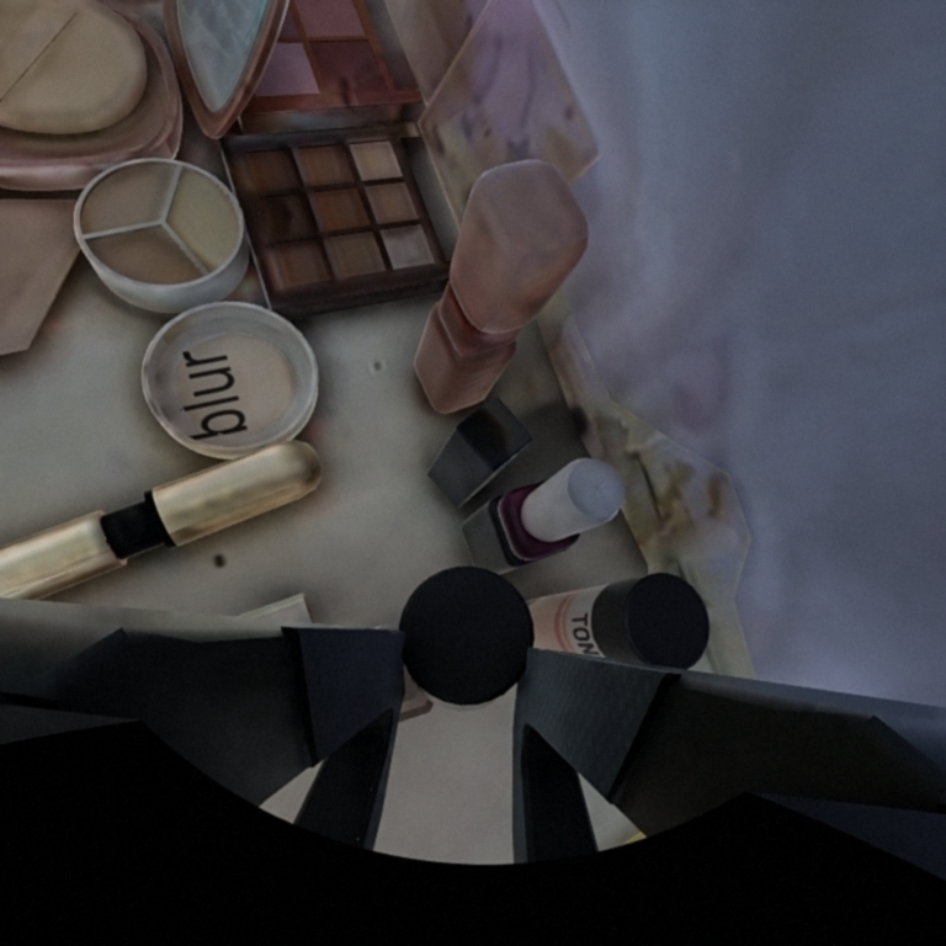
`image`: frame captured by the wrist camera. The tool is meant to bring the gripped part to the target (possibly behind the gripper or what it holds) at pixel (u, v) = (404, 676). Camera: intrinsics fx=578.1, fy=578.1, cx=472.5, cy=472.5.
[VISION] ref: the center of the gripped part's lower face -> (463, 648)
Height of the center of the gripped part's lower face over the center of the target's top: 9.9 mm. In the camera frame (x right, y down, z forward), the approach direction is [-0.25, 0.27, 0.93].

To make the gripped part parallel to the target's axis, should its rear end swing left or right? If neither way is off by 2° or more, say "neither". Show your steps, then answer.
Leading end at (463, 648)
10 mm back along its center line: (465, 638)
If it were straight, that would be at (478, 649)
The difference has a component of 12.8 px left
At about 6.33 px/mm, that's 12.8 / 6.33 = 2.0 mm
Its rear end leans asin(2.0 / 10) = 12° that way, so its leading end points right
So: right
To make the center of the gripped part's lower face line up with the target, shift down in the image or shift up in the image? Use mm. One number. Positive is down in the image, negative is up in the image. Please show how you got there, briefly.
Leading end at (463, 648), target at (404, 676)
Gap along the axis ≈ 9.9 mm
Pushed straight on, it lands at (451, 647)
Its miss has a component of 28.4 px up in the image
Scale that way ≈ 5.78 px/mm
Offset = 28.4 / 5.78 = 4.9 mm
So: 4.9
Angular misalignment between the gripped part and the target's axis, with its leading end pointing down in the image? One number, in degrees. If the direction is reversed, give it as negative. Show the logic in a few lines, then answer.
Leading end at (463, 648)
10 mm back along its center line: (465, 638)
If it were straight, that would be at (478, 649)
The difference has a component of 11.0 px up in the image
At about 6.81 px/mm, that's 11.0 / 6.81 = 1.6 mm
Its rear end leans asin(1.6 / 10) = 9° that way, so its leading end points down in the image
So: 9
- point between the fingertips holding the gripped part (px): (460, 681)
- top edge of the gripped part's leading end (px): (463, 590)
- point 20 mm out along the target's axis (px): (423, 684)
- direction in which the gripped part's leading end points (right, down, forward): [-0.04, 0.43, 0.90]
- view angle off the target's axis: 9°
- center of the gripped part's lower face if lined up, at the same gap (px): (412, 680)
